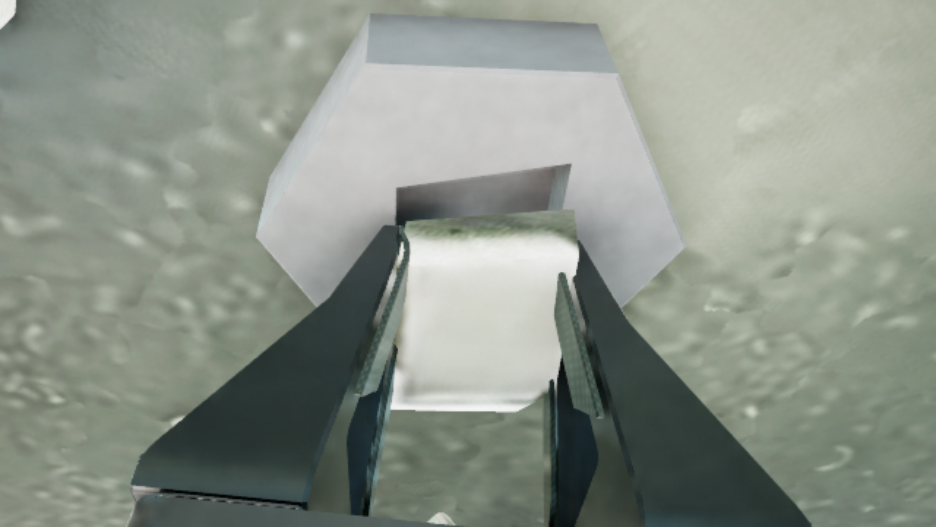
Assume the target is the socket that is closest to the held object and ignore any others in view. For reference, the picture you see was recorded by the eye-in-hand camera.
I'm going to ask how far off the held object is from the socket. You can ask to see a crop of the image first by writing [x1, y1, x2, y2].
[320, 100, 630, 410]
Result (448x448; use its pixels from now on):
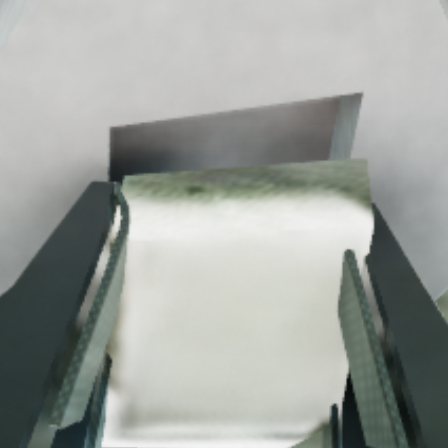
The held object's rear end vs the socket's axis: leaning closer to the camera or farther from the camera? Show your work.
If it were straight, the held object would be seen about 42° from end-on
It's seen about 37° from end-on
Its rear end leans 42 - 37 = 5° closer to the camera, so its leading end points farther from the camera
=> closer
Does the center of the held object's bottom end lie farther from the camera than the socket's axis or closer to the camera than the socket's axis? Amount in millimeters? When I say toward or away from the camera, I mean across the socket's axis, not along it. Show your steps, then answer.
Leading end at [233, 262], socket at [226, 206]
Gap along the axis ≈ 12.6 mm
Pushed straight in, it lands at [227, 208]
Its miss has a component of 1.5 px farther from the camera
Scale that way ≈ 5.07 px/mm
Offset = 1.5 / 5.07 = 0.3 mm
=> 0.3 mm farther
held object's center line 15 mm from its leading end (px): [228, 328]
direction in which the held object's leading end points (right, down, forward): [0.06, -0.58, 0.81]
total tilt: 8°
